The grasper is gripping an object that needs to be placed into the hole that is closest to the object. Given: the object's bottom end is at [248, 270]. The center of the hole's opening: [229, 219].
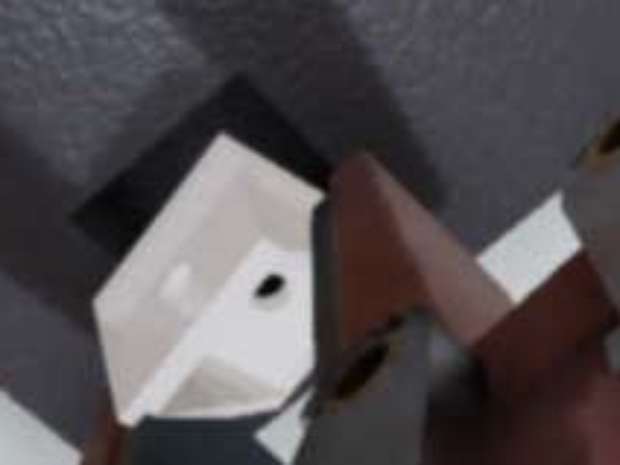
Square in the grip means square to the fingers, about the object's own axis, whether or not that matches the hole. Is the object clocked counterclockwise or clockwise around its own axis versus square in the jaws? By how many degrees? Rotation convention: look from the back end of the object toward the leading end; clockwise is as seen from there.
Counterclockwise, 9 degrees

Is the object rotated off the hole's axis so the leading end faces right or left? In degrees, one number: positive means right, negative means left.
0

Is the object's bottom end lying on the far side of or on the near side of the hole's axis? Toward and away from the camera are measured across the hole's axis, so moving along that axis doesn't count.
Far side

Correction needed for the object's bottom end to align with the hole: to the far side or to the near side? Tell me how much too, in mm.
Near side, 3.5 mm

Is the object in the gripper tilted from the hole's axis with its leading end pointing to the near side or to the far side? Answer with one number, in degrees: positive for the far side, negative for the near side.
0

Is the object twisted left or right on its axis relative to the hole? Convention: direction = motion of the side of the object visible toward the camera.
Left

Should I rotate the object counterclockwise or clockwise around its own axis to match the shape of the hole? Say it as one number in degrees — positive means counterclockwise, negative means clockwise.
-13
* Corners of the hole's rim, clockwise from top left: [67, 217], [239, 69], [383, 220], [220, 353]
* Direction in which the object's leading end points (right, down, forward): [-0.21, -0.53, 0.82]
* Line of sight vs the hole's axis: 31 degrees
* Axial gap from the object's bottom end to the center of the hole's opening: 4.5 mm
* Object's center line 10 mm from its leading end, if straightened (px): [268, 325]
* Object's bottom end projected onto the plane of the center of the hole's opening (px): [240, 247]
